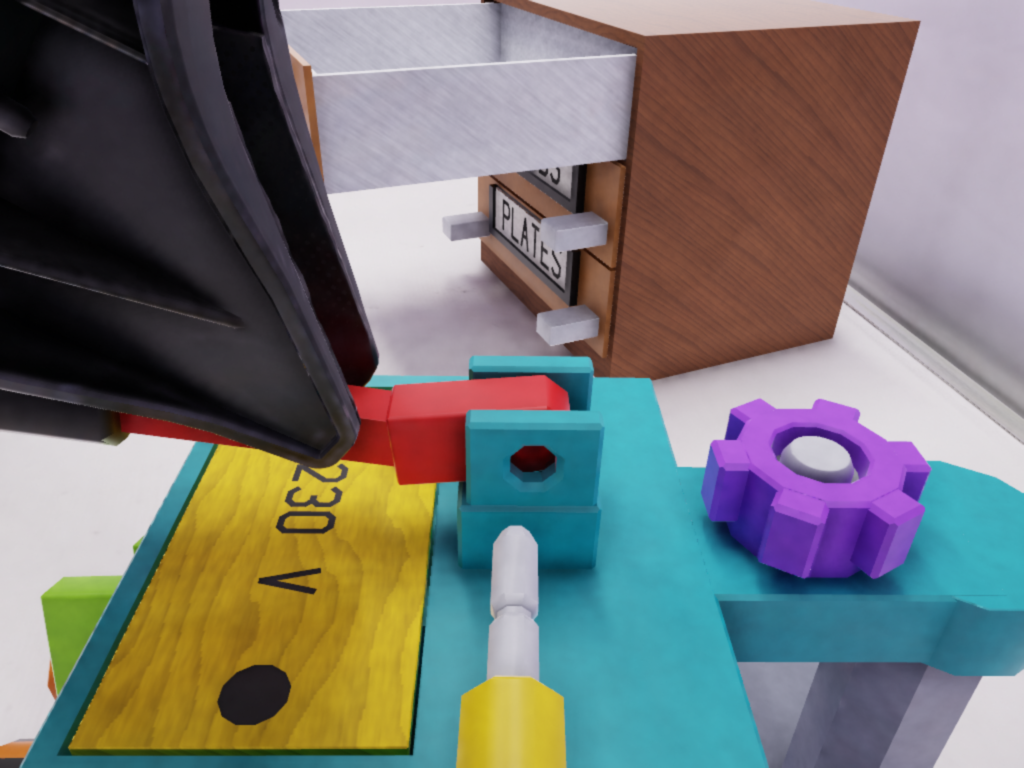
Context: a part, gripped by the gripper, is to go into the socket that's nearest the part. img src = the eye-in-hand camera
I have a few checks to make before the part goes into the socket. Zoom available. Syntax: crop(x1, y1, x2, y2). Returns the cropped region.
crop(300, 370, 650, 720)
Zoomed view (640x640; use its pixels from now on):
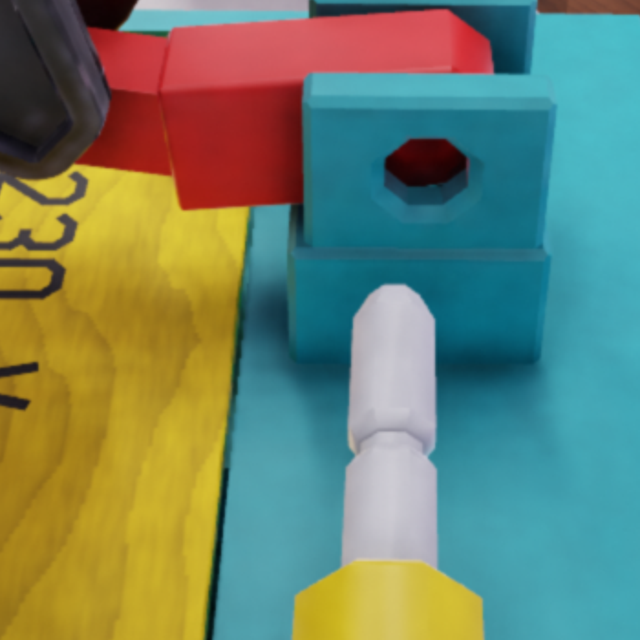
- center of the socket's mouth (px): [427, 179]
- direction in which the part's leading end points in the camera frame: [0.02, -0.59, 0.80]
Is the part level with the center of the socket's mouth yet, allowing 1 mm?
no
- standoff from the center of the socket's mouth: 20 mm
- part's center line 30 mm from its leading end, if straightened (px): [395, 553]
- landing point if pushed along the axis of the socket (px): [393, 175]
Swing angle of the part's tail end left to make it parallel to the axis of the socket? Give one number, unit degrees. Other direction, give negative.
-1.1
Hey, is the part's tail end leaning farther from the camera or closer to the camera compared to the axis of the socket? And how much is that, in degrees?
farther, 3.4°
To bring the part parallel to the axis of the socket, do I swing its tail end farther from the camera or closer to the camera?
closer
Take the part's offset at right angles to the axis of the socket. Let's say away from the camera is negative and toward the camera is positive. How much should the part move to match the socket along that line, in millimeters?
-1 mm
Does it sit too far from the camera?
No.
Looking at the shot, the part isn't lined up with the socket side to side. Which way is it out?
Left
